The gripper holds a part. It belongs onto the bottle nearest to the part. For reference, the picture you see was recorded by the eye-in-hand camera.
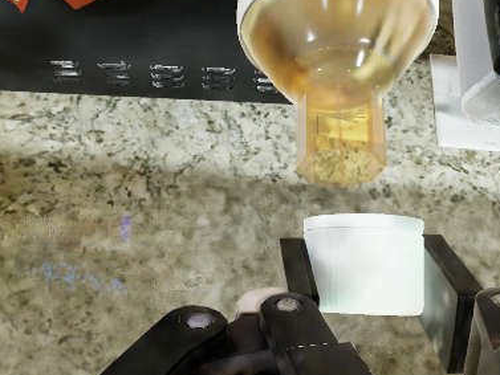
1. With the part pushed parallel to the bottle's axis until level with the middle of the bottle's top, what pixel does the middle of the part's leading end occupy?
x=358, y=154
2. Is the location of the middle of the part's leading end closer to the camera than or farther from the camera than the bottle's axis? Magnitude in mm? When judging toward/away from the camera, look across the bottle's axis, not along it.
Closer, 7.7 mm
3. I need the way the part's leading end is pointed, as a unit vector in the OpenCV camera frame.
[0.04, -0.99, 0.12]
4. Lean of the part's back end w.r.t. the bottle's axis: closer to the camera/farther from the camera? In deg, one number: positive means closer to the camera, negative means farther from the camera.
-16
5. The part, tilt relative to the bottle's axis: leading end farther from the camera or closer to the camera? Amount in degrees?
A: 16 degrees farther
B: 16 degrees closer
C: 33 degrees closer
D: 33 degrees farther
B
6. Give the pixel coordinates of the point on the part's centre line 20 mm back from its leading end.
x=360, y=294
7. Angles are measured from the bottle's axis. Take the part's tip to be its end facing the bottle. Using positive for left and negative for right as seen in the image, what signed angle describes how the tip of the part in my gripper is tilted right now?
-3°
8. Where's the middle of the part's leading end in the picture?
x=362, y=221
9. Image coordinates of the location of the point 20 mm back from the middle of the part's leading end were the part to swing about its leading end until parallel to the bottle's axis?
x=365, y=291
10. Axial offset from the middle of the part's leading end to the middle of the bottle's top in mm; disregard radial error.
20.8 mm
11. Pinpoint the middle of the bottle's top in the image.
x=340, y=168
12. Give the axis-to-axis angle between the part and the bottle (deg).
16 degrees
